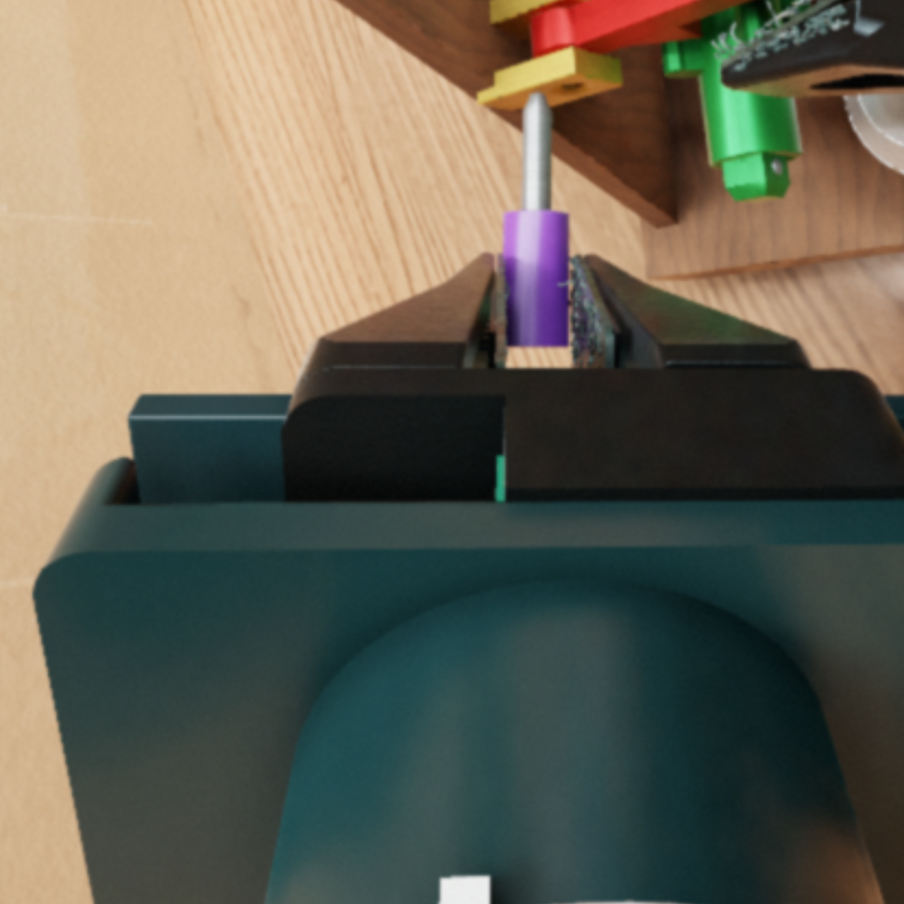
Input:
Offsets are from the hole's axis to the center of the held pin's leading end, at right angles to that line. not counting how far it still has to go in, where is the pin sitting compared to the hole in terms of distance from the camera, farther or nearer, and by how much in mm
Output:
nearer, 3 mm
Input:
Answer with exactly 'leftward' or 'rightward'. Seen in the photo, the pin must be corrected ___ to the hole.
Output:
rightward
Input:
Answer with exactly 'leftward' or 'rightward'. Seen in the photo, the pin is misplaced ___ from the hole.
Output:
leftward
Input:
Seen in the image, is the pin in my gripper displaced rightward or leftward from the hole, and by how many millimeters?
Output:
Leftward, 7 mm
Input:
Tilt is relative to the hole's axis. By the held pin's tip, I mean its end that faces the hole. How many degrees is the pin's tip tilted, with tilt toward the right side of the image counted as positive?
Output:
5.0°
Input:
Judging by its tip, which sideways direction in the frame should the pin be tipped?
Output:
Left
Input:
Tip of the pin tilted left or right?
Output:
Right
